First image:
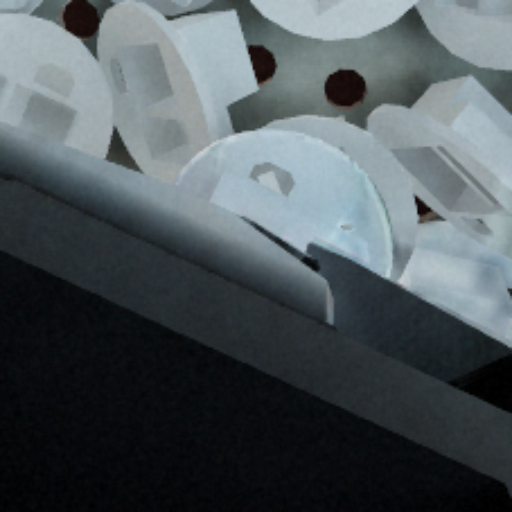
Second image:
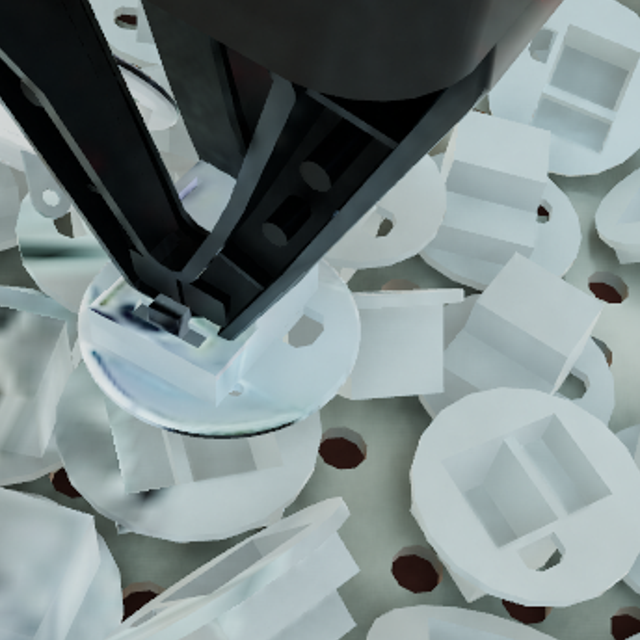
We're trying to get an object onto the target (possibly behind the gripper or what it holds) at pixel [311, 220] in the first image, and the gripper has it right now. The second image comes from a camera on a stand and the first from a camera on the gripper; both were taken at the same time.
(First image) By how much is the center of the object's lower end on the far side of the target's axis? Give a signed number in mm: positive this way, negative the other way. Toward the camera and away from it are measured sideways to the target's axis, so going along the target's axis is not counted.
-2.1
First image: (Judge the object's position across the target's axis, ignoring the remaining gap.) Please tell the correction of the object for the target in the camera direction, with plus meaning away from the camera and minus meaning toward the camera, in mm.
+2.1 mm
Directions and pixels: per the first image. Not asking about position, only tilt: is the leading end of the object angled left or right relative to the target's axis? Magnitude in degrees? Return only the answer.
0.9° right
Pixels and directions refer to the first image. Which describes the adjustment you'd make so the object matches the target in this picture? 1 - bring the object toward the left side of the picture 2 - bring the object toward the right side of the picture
2
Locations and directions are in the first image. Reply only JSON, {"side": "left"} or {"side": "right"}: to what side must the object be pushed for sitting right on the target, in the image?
{"side": "right"}
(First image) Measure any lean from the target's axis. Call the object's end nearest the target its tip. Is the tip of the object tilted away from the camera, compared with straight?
No
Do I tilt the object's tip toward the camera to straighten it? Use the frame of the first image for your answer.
No.
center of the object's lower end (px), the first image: (275, 235)
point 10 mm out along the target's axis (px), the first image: (311, 247)
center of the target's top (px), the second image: (192, 420)
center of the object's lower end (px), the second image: (223, 334)
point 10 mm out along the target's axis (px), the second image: (195, 375)
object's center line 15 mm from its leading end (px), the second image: (222, 248)
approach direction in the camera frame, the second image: [-0.24, 0.55, 0.80]
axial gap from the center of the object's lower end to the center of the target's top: 12.1 mm
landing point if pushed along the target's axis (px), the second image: (217, 390)
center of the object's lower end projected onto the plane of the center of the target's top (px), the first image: (278, 204)
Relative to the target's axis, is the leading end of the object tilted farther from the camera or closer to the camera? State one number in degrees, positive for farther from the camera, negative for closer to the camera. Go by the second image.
-1.4
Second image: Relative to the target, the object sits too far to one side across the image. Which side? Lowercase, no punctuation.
right
